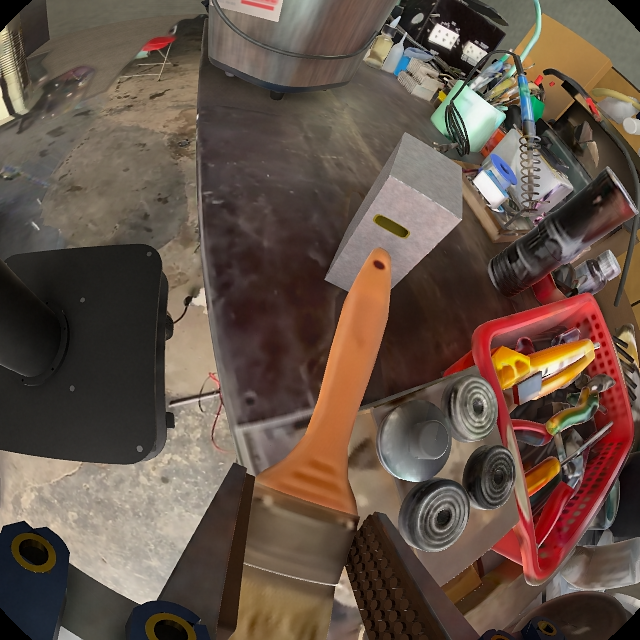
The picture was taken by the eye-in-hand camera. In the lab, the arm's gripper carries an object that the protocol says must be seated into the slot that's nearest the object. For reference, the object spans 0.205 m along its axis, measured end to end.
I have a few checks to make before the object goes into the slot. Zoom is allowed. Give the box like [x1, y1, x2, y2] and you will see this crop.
[270, 170, 510, 410]
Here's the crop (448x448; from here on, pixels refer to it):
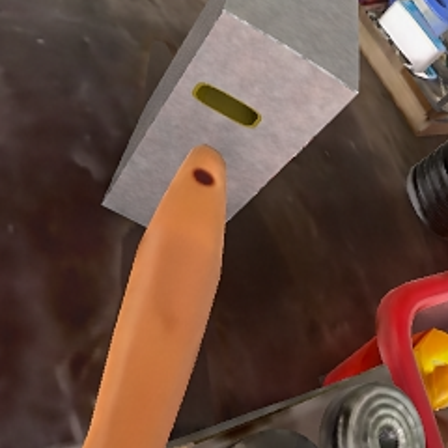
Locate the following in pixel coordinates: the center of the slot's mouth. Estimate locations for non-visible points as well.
[227, 105]
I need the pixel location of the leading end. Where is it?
[209, 150]
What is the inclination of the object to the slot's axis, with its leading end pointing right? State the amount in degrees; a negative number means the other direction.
-2
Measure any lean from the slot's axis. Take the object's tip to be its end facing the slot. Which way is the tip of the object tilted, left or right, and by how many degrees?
Left, 2 degrees
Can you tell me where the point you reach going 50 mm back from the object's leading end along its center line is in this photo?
[175, 277]
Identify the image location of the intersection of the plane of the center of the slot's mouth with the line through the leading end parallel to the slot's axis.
[221, 110]
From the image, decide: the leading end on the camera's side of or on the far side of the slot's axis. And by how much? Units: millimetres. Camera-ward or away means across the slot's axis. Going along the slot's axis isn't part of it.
Far side, 2.7 mm
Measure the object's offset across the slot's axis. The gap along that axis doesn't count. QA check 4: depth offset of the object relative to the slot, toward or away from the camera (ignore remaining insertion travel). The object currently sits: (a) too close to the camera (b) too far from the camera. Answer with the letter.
b
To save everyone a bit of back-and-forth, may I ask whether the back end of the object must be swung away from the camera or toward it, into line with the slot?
Away
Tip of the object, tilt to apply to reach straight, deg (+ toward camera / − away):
8°
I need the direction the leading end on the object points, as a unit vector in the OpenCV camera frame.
[0.30, -0.75, 0.58]
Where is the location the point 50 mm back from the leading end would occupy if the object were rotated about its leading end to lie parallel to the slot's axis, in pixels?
[164, 291]
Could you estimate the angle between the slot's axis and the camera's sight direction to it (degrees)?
41°
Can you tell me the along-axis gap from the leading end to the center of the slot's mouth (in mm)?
18.9 mm
